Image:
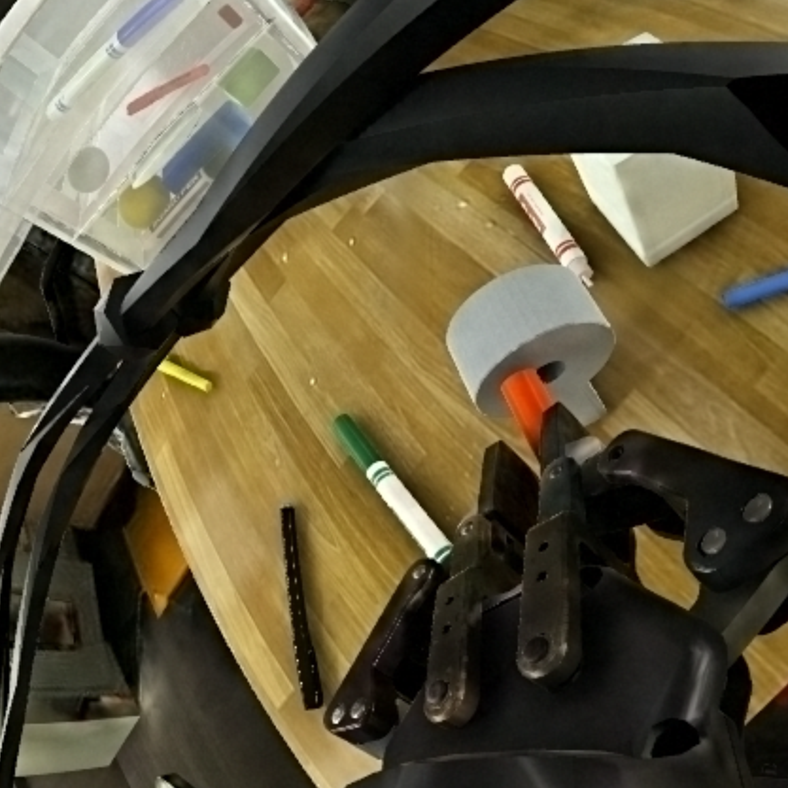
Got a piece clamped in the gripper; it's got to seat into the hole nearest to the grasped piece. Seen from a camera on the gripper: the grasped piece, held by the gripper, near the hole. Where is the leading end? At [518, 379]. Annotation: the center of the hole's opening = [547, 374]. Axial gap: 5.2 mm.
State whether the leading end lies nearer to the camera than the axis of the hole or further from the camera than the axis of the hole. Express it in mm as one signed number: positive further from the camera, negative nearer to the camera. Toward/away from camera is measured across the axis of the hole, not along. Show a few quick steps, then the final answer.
Leading end at [518, 379], hole at [547, 374]
Gap along the axis ≈ 5.2 mm
Pushed straight in, it lands at [512, 368]
Its miss has a component of 21.1 px nearer to the camera
Scale that way ≈ 1.14 px/mm
Offset = 21.1 / 1.14 = 18.5 mm
So: -18.5

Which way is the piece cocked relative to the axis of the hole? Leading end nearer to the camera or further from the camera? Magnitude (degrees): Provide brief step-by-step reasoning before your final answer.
Leading end at [518, 379]
10 mm back along its center line: [530, 402]
If it were straight, that would be at [529, 401]
The difference has a component of 0.8 px further from the camera
At about 1.11 px/mm, that's 0.8 / 1.11 = 0.7 mm
Its rear end leans asin(0.7 / 10) = 4° that way, so its leading end points nearer to the camera
So: 4° nearer

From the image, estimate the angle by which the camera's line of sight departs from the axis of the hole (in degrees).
65

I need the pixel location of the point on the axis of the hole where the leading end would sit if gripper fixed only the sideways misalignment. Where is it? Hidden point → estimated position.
[553, 384]

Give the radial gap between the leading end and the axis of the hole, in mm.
21.4
